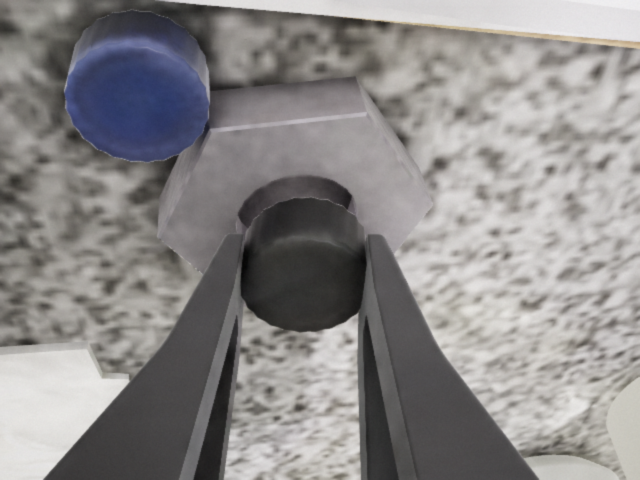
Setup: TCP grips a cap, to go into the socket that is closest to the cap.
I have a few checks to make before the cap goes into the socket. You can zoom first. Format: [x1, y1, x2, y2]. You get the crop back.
[220, 50, 460, 290]
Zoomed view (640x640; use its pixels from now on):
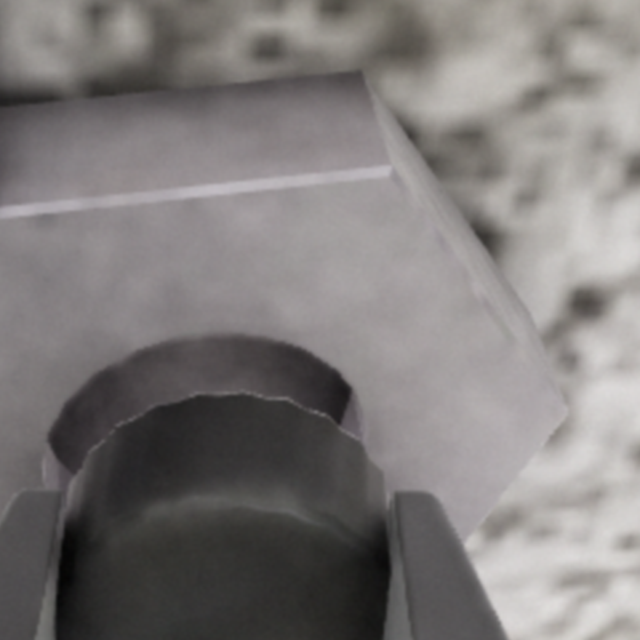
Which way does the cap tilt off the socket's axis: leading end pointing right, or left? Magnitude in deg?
right, 7 degrees
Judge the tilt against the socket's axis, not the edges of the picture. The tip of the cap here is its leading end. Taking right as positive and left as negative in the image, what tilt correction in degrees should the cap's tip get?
-7°
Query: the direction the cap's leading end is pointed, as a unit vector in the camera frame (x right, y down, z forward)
[0.00, -0.62, 0.78]
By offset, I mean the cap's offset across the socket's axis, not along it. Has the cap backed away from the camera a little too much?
No
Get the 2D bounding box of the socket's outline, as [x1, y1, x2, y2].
[41, 332, 367, 573]
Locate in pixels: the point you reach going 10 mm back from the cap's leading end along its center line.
[226, 608]
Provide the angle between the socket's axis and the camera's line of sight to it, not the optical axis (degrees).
43 degrees
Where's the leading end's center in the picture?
[228, 520]
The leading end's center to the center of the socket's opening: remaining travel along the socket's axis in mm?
11.9 mm
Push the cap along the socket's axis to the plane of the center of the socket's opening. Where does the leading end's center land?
[211, 416]
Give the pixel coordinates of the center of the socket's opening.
[206, 460]
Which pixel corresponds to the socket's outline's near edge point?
[185, 333]
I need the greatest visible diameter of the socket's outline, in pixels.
329 px
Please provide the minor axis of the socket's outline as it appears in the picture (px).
236 px
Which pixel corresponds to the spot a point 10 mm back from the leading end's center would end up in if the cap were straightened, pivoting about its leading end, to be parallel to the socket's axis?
[245, 617]
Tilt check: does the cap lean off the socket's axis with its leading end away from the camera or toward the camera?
away
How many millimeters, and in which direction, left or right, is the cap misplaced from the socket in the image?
1.0 mm, right
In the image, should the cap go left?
Yes
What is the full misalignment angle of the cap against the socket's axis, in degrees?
10 degrees
